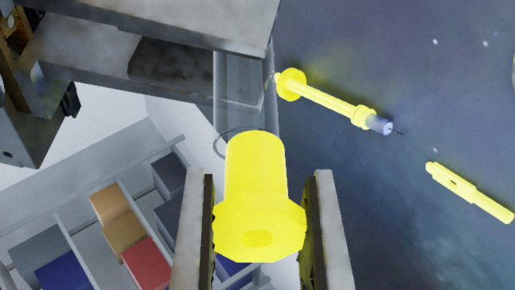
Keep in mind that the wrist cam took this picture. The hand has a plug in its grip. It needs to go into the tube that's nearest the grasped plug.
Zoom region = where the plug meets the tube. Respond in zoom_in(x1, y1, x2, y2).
zoom_in(120, 70, 320, 270)
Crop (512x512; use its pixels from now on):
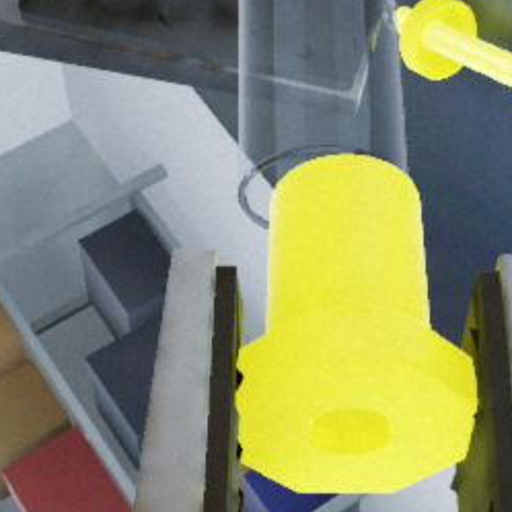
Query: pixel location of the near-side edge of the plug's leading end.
(343, 151)
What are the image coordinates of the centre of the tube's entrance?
(323, 197)
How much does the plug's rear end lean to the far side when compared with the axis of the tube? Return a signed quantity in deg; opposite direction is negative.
-10
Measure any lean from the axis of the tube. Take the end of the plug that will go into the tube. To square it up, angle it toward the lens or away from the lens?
Toward the lens
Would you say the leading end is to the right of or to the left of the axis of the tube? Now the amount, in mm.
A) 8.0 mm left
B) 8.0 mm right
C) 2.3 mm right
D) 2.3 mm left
C
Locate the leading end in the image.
(345, 203)
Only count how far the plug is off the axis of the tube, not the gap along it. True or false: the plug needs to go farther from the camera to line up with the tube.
True
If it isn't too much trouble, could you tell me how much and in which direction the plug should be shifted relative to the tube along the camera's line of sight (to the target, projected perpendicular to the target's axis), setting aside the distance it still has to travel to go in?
3.1 mm away from the camera
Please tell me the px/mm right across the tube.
9.1
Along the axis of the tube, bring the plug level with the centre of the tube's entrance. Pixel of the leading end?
(344, 181)
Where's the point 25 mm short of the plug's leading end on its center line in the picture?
(349, 400)
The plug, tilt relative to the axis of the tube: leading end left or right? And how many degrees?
Right, 1 degree
